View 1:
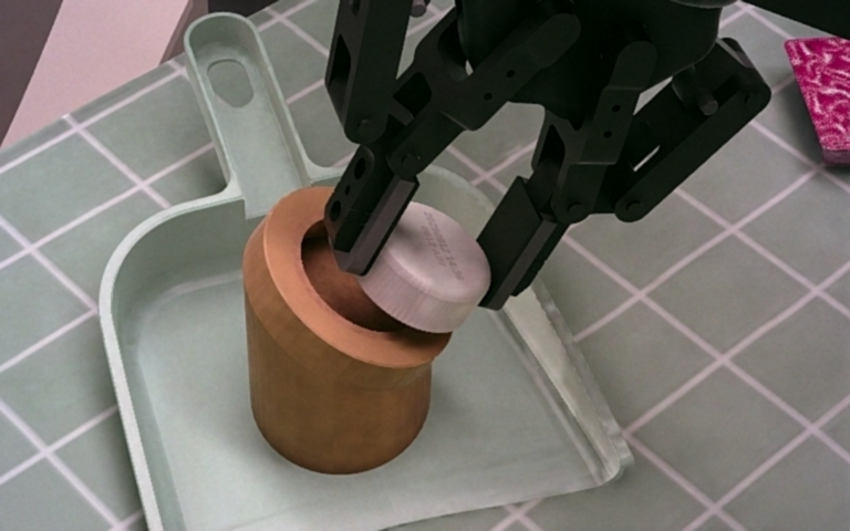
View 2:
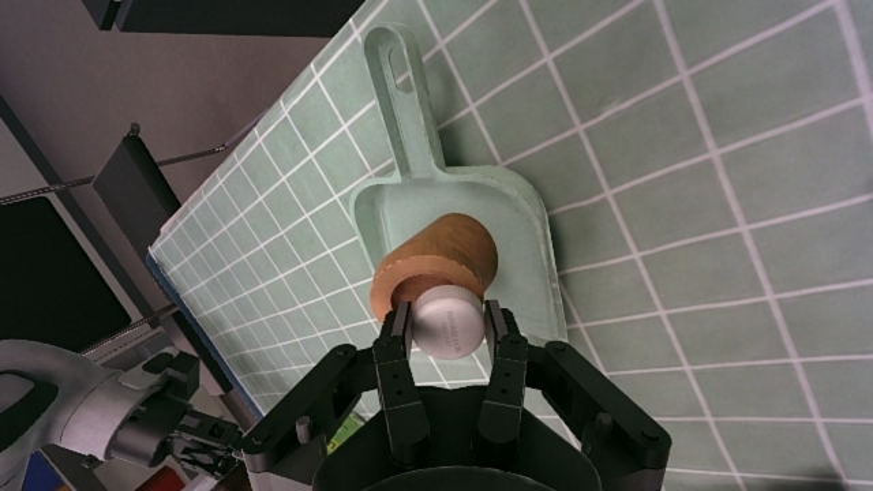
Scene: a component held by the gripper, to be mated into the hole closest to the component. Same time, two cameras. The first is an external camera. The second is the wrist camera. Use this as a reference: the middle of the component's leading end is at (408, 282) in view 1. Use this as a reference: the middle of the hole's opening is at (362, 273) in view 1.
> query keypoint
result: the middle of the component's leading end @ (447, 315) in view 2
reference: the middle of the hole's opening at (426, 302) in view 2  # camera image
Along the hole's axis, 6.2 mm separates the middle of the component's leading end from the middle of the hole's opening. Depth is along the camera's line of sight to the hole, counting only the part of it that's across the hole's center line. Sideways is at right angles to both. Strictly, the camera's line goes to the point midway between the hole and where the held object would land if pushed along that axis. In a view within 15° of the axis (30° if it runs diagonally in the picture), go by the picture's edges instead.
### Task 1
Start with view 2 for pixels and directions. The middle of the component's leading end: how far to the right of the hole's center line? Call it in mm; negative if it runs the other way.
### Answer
12.3
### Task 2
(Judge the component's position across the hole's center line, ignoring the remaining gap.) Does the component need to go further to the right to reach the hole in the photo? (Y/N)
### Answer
N
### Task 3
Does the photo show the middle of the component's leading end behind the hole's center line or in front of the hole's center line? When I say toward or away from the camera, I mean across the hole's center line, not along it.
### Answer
behind
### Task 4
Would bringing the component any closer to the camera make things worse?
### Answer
No
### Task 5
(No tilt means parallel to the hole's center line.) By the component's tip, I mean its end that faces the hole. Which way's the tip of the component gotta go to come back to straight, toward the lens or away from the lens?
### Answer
Toward
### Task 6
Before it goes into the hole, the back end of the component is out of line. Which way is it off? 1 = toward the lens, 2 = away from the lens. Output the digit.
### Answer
1
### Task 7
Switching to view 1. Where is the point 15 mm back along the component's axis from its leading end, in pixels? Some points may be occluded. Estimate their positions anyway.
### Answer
(433, 248)
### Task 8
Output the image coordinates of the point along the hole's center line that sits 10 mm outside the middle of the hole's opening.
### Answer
(379, 254)
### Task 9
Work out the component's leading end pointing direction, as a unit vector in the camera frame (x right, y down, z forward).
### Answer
[-0.49, 0.69, 0.53]
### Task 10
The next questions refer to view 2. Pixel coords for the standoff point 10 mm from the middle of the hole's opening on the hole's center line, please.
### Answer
(426, 314)
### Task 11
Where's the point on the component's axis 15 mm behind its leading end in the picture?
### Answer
(448, 331)
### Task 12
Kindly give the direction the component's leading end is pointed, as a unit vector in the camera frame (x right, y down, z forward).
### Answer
[0.00, -0.42, 0.91]
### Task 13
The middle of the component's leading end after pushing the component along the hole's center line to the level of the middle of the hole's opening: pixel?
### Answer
(447, 307)
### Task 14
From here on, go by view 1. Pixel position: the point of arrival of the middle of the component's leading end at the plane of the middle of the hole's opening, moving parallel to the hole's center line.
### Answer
(398, 294)
